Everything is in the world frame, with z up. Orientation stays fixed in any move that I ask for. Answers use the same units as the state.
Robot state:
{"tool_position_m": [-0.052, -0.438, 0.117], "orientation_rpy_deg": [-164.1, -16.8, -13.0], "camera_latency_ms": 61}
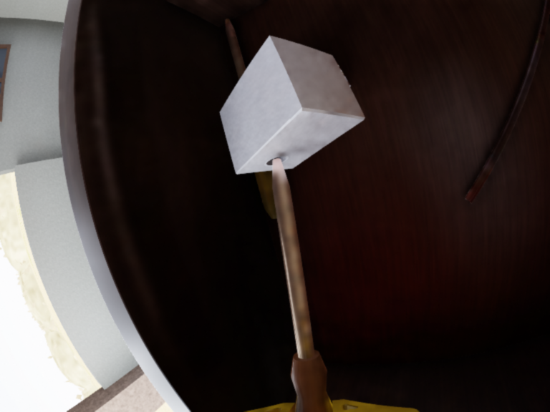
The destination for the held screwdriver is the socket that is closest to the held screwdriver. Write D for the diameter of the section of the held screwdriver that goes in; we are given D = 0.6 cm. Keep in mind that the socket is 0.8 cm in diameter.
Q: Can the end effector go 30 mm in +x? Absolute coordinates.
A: [-0.022, -0.438, 0.117]
